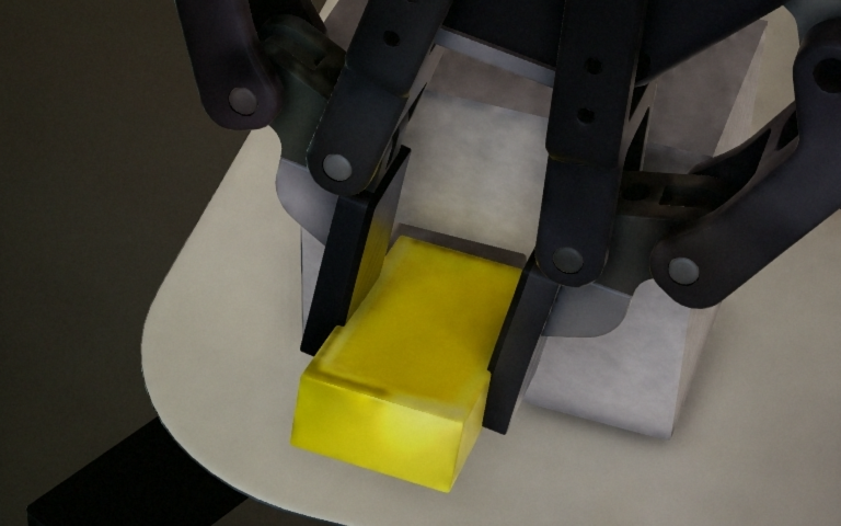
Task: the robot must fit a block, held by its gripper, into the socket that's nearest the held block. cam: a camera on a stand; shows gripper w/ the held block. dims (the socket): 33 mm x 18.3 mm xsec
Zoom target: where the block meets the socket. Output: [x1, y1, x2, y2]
[240, 16, 750, 526]
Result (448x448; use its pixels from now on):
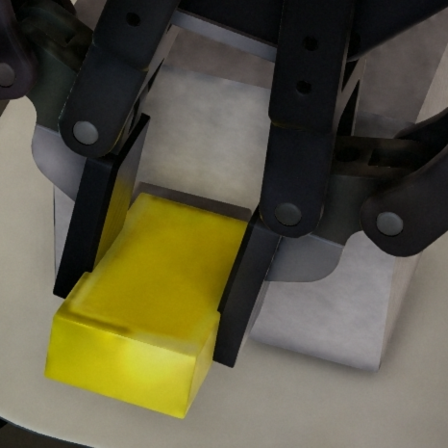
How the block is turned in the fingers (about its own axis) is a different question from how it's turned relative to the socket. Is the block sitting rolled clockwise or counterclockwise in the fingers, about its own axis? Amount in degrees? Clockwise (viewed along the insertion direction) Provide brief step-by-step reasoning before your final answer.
Across its leading end, its midline runs from (135, 219) to (261, 255)
Square in the fingers, that would run from (137, 213) to (259, 261)
So it's rolled about 6° counterclockwise
Answer: Counterclockwise, 6°
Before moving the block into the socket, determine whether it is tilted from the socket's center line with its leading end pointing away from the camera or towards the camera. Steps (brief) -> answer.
If it were straight, the block would be seen about 44° from end-on
It's seen about 29° from end-on
Its back end leans 44 - 29 = 15° towards the camera, so its leading end points away from the camera
Answer: Away
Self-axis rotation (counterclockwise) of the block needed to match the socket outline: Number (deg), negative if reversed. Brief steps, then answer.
Across its leading end, its midline runs from (135, 219) to (261, 255)
Matched to the socket, that would run from (135, 223) to (261, 251)
So it's rolled about 4° clockwise
Answer: 4
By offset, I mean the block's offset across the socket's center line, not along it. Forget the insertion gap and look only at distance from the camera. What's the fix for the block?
Move it away from the camera.
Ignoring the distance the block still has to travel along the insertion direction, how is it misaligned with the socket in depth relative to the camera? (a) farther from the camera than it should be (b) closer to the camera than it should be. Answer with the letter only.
b
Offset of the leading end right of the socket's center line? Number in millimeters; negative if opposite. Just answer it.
5.2
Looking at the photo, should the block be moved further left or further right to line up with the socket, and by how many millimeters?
Further left, 5.2 mm
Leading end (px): (198, 237)
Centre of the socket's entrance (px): (179, 222)
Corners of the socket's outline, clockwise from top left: (111, 174), (251, 209), (247, 270), (110, 235)
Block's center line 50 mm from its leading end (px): (133, 343)
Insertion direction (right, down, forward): [0.33, -0.62, 0.71]
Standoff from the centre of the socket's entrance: 3.9 mm
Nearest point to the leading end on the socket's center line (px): (173, 233)
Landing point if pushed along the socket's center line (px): (203, 226)
